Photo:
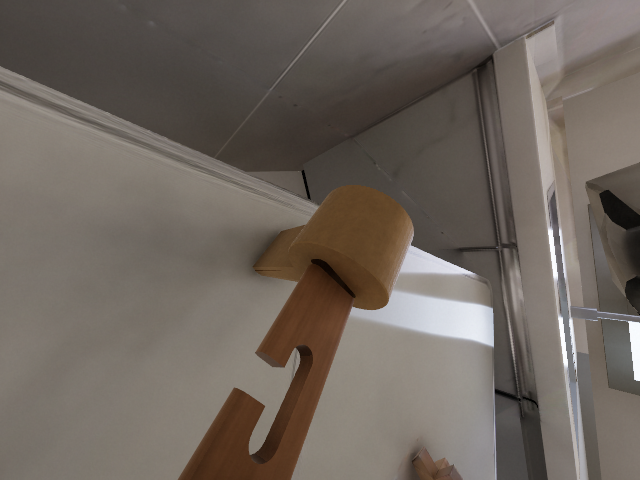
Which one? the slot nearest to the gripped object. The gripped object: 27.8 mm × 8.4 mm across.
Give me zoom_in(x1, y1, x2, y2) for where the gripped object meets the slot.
zoom_in(100, 120, 460, 480)
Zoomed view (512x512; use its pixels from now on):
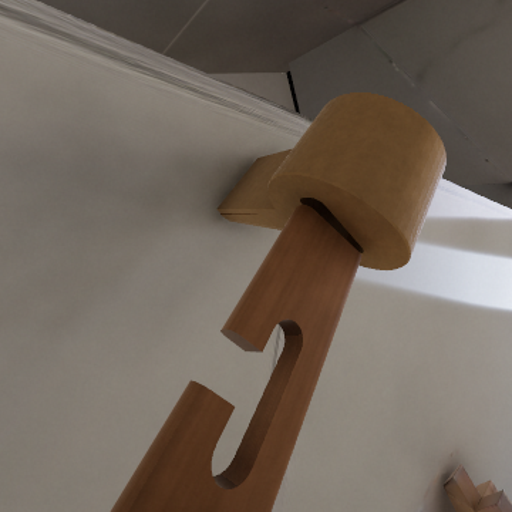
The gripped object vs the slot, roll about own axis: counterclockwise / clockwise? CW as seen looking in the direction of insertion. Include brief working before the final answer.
Across its leading end, its midline runs from [298, 206] to [356, 260]
Matched to the slot, that would run from [305, 203] to [349, 261]
So it's rolled about 14° counterclockwise
=> counterclockwise
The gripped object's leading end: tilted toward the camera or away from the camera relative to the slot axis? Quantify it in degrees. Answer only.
away, 13°
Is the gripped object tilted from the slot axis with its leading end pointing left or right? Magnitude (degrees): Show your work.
Leading end at [328, 234]
50 mm back along its center line: [246, 407]
If it were straight, that would be at [236, 400]
The difference has a component of 11.9 px right
At about 4.36 px/mm, that's 11.9 / 4.36 = 2.7 mm
Its rear end leans asin(2.7 / 50) = 3° that way, so its leading end points left
=> left, 3°
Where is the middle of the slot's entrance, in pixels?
[332, 226]
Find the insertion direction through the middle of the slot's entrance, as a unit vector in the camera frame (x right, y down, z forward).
[0.48, -0.73, 0.49]
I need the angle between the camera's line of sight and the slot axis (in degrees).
67°
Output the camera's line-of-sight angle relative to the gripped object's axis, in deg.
56°
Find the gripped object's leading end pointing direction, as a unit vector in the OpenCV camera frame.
[0.39, -0.62, 0.68]
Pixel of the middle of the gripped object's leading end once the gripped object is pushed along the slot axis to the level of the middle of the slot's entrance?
[333, 224]
